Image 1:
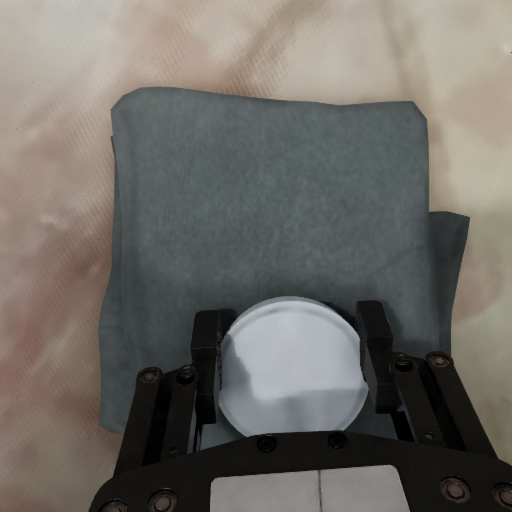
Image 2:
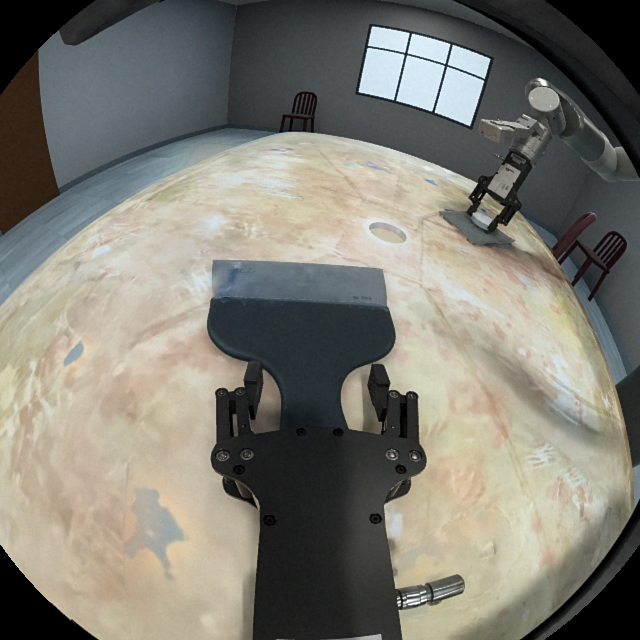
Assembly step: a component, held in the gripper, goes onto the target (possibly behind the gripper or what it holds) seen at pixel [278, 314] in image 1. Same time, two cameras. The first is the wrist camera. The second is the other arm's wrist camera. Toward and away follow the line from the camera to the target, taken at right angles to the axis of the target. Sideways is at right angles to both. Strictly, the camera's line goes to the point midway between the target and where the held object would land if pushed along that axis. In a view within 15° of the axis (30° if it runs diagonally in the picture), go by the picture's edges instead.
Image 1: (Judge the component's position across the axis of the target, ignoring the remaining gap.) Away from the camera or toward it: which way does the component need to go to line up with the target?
toward
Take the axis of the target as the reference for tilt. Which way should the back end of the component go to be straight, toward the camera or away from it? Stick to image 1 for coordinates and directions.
Away from the camera, by 3.4°.
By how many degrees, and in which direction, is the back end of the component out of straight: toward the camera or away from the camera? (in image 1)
3.4°, toward the camera
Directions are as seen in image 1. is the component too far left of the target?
no
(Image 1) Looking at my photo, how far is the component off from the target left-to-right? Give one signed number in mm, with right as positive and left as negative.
+1.3 mm
